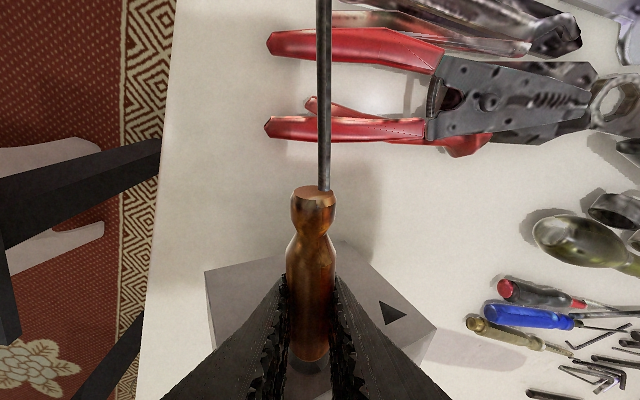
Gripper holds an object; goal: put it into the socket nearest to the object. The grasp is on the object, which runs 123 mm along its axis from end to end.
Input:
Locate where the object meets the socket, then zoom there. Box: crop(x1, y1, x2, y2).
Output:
crop(200, 150, 450, 400)
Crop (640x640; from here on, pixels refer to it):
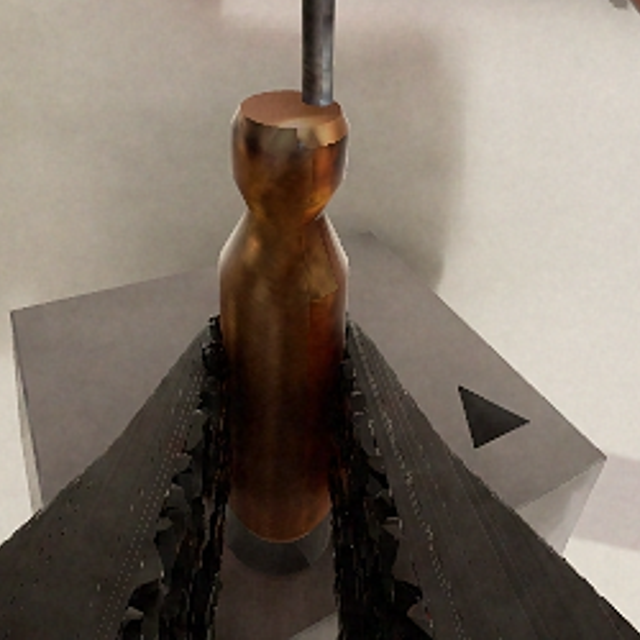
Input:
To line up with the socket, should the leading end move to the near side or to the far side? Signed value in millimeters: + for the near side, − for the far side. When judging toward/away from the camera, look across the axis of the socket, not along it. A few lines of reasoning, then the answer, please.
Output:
Leading end at [279, 496], socket at [275, 514]
Gap along the axis ≈ 4.7 mm
Pushed straight in, it lands at [276, 516]
Its miss has a component of 1.8 px to the near side
Scale that way ≈ 6.03 px/mm
Offset = 1.8 / 6.03 = 0.3 mm
=> -0.3
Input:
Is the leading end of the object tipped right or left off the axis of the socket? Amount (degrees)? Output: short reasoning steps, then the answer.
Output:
Leading end at [279, 496]
50 mm back along its center line: [286, 230]
If it were straight, that would be at [322, 234]
The difference has a component of 36.4 px left
At about 7.88 px/mm, that's 36.4 / 7.88 = 4.6 mm
Its back end leans asin(4.6 / 50) = 5° that way, so its leading end points right
=> right, 5°
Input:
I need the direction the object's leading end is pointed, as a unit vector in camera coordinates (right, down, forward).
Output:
[-0.03, 0.92, 0.40]
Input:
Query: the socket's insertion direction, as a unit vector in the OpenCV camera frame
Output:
[-0.13, 0.91, 0.40]
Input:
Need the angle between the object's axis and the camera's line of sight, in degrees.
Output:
35°
